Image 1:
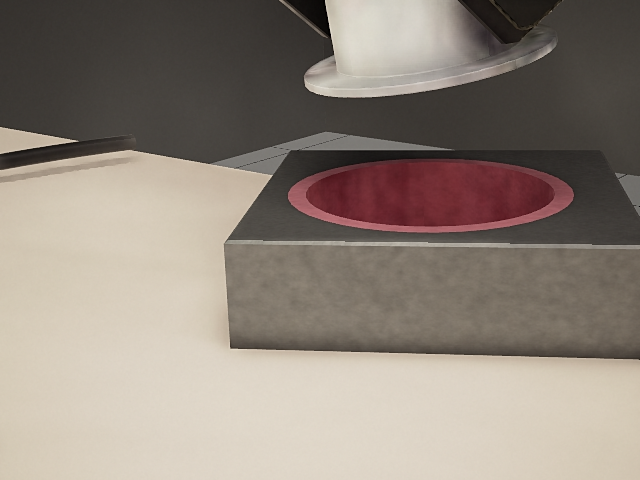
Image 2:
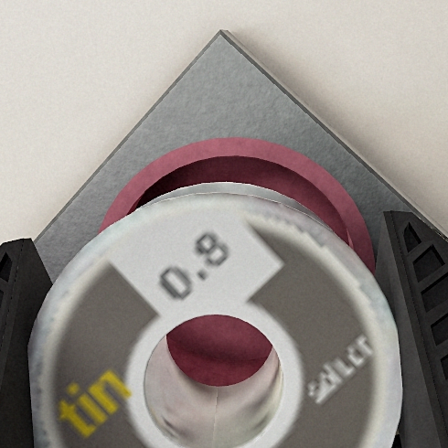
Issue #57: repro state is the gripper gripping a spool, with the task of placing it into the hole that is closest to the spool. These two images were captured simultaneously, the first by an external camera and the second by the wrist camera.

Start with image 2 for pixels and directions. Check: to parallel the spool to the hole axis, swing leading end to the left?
no
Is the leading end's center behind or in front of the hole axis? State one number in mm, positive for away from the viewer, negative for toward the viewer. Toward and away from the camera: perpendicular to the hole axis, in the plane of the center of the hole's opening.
0.0
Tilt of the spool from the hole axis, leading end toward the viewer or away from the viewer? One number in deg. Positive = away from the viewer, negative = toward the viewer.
9
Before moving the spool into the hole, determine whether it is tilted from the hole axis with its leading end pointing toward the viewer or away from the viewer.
away
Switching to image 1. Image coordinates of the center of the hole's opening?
(428, 190)
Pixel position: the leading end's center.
(429, 64)
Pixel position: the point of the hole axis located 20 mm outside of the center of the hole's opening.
(428, 107)
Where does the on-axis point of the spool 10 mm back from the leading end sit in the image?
(422, 20)
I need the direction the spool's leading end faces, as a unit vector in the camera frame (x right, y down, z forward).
[0.19, 0.92, 0.33]
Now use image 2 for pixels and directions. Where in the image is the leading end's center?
(220, 330)
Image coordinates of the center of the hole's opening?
(231, 278)
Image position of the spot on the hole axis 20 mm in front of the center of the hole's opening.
(225, 311)
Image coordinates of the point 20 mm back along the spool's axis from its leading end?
(218, 362)
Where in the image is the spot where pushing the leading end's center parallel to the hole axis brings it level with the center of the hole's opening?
(230, 278)
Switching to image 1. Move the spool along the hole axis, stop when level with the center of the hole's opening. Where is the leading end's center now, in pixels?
(429, 190)
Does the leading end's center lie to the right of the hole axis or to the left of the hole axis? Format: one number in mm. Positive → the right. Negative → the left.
0.1
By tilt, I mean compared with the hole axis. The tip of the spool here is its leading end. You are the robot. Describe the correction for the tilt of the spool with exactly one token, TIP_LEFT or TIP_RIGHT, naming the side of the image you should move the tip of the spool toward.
TIP_LEFT
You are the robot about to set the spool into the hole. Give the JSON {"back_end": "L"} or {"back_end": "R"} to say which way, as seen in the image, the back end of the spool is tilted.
{"back_end": "L"}
